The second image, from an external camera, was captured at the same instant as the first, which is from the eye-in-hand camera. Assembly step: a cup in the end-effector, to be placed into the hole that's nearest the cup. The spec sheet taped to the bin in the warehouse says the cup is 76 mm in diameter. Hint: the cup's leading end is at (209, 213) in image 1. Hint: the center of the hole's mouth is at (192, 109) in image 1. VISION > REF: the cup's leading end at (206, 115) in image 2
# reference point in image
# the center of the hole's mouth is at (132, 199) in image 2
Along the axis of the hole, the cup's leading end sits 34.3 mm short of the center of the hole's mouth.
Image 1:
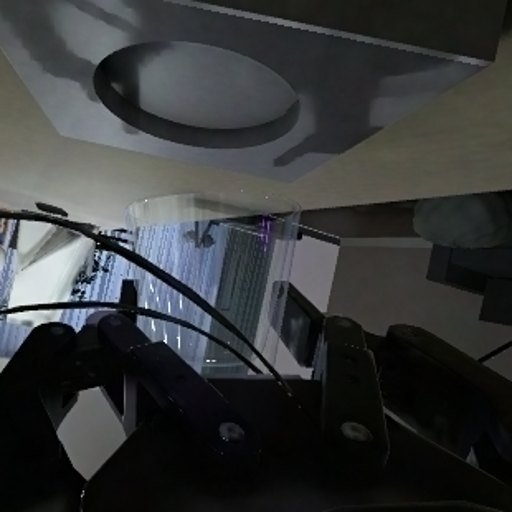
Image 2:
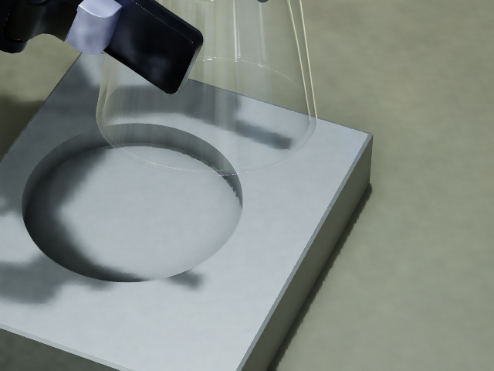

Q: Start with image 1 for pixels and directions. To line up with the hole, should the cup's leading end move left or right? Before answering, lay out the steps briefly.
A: Leading end at (209, 213), hole at (192, 109)
Gap along the axis ≈ 34.3 mm
Pushed straight in, it lands at (224, 138)
Its miss has a component of 37.2 px right
Scale that way ≈ 2.39 px/mm
Offset = 37.2 / 2.39 = 15.6 mm
Answer: left
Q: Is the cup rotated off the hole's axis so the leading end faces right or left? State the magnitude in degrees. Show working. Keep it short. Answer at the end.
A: Leading end at (209, 213)
50 mm back along its center line: (207, 325)
If it were straight, that would be at (186, 322)
The difference has a component of 21.3 px right
At about 2.28 px/mm, that's 21.3 / 2.28 = 9.3 mm
Its rear end leans asin(9.3 / 50) = 11° that way, so its leading end points left
Answer: 11° left
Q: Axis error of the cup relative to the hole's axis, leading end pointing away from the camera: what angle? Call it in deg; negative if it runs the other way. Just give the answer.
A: 3
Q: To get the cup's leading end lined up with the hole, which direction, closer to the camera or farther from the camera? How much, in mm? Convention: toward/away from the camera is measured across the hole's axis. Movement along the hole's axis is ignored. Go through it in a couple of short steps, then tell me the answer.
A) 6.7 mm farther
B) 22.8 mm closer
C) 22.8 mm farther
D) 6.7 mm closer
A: Image 1: leading end at (209, 213), hole at (192, 109)
Image 2: leading end at (206, 115), hole at (132, 199)
Let g be the gap along the axis, d the offset away from image 1's camera, and s the offset to the right in image 1
s ≈ 15.6 mm
In image 1 it looks 40.4 mm out along the axis: 0.91 g + 0.42 d - 0.02 s = 40.4
In image 2 it looks 27.2 mm across the axis (right is positive): 0.92 d + 0.4 s = 27.2
Solving: g = 34.2 mm, d = 22.8 mm
Answer: B
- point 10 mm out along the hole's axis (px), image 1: (187, 134)
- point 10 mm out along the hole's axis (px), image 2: (131, 179)
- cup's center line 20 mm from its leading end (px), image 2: (207, 65)
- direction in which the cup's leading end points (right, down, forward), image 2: [-0.02, 0.82, 0.57]
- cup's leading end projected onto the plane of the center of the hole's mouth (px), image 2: (207, 185)
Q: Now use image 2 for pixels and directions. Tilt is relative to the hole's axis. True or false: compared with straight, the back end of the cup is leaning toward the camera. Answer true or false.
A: false
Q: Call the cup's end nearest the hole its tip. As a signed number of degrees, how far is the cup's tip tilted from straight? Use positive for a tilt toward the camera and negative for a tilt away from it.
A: +11°
